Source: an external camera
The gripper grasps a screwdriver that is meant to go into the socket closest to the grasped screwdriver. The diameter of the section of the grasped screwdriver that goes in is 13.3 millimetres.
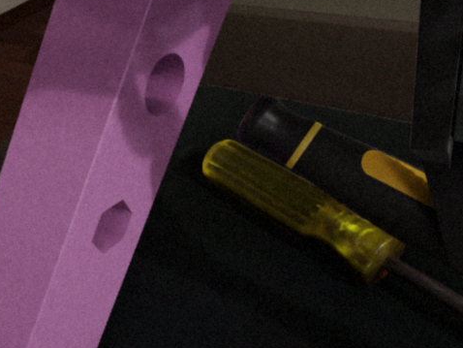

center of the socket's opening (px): (165, 85)
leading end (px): (247, 114)
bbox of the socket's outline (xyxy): [144, 53, 184, 116]
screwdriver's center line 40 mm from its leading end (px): (416, 209)
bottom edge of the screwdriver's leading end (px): (233, 136)
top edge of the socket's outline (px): (176, 53)
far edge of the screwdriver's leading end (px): (251, 114)
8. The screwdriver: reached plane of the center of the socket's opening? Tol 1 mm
no
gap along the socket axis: 27.2 mm
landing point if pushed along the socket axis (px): (157, 85)
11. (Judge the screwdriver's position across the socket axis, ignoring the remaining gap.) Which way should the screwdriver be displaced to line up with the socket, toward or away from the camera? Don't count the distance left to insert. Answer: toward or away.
away
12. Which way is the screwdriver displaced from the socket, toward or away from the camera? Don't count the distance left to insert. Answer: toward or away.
toward
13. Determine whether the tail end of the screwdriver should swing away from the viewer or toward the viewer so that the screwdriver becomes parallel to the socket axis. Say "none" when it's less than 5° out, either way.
toward
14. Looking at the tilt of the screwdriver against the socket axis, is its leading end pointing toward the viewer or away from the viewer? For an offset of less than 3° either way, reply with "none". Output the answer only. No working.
toward
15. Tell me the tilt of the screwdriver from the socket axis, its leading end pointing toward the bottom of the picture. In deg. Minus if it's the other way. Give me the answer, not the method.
-12
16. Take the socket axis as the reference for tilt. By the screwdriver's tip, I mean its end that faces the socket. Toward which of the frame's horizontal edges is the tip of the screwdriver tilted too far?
Toward the top edge
